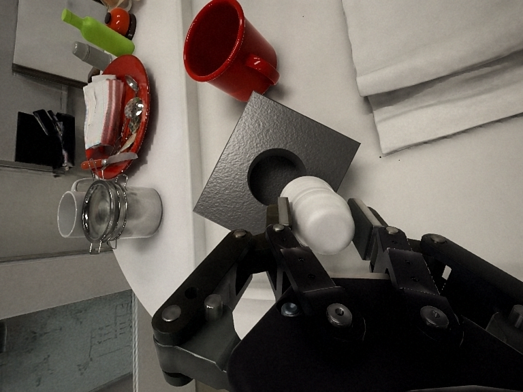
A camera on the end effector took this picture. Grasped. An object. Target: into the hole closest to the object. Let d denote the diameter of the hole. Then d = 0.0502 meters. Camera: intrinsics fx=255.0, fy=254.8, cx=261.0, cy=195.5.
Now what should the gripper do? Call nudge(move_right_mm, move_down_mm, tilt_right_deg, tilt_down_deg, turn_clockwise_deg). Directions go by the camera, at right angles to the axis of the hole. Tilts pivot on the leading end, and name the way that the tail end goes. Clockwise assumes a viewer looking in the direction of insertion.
nudge(-23.4, -22.0, 1, -11, 0)
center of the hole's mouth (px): (277, 177)
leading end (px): (307, 204)
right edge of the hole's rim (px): (307, 177)
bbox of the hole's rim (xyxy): [247, 148, 307, 207]
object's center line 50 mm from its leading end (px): (320, 220)
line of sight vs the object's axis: 15 degrees
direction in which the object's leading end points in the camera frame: [0.02, -0.17, 0.99]
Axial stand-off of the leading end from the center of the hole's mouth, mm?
Can't tell exactly when looking along the axis: probably 0 to 12 mm. A look from the side would help.
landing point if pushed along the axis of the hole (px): (305, 204)
